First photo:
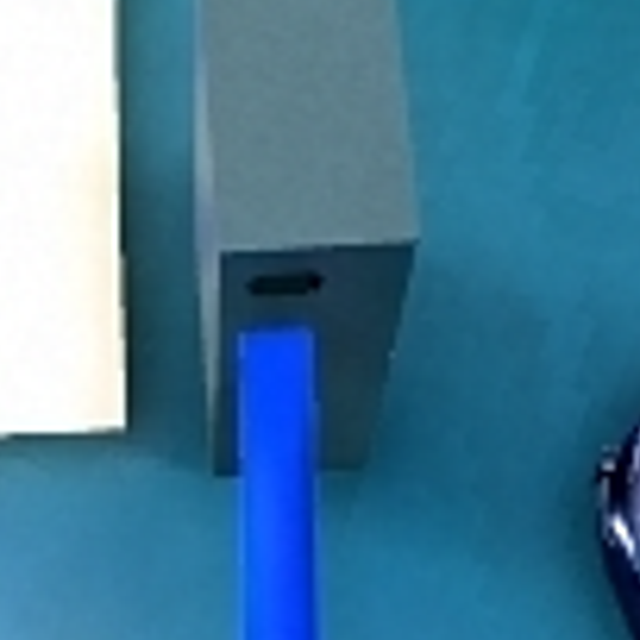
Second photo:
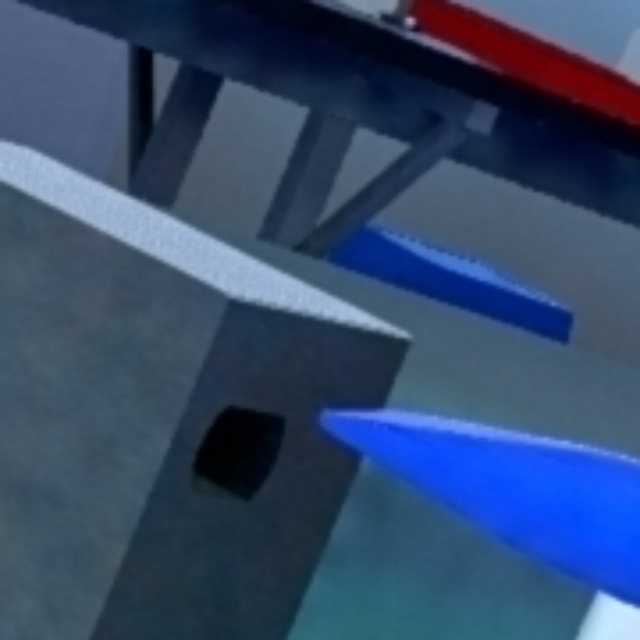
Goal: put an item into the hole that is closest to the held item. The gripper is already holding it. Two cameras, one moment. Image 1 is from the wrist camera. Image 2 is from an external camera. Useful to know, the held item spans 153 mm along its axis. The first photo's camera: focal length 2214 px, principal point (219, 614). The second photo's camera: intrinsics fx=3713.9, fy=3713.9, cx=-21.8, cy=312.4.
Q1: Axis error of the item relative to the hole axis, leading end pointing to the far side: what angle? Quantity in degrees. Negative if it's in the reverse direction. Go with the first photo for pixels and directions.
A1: 5
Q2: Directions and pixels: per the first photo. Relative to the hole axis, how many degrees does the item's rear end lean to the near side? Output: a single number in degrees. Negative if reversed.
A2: 5
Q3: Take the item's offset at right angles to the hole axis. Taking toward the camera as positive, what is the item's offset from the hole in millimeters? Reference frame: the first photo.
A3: 6 mm
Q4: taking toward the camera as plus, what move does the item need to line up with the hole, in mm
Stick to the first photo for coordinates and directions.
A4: -6 mm
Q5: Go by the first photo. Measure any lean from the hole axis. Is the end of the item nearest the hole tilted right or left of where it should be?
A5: right
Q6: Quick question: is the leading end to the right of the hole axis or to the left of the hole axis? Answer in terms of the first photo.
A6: Left
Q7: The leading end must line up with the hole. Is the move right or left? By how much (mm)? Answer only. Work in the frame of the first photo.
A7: 1 mm right
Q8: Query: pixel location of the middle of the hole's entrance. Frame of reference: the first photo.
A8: (285, 284)
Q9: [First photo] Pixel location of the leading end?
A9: (276, 331)
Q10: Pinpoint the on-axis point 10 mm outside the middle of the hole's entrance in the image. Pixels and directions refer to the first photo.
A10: (291, 363)
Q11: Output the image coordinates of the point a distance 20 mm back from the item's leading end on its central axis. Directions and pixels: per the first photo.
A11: (279, 493)
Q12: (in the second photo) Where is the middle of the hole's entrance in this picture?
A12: (238, 454)
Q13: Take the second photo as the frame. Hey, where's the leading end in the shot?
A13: (355, 415)
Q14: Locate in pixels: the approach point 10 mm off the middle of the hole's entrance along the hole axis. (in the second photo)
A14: (352, 515)
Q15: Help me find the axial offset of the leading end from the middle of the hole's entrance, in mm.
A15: 8
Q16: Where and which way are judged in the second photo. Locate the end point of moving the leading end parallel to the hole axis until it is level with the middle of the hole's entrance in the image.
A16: (257, 365)
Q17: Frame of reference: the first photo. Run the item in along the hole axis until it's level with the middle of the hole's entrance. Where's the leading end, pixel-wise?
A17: (271, 263)
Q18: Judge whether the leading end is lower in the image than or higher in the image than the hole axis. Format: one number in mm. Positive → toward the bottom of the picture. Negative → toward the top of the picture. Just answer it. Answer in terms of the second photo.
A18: -6
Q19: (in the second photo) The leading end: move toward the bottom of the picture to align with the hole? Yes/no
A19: Yes
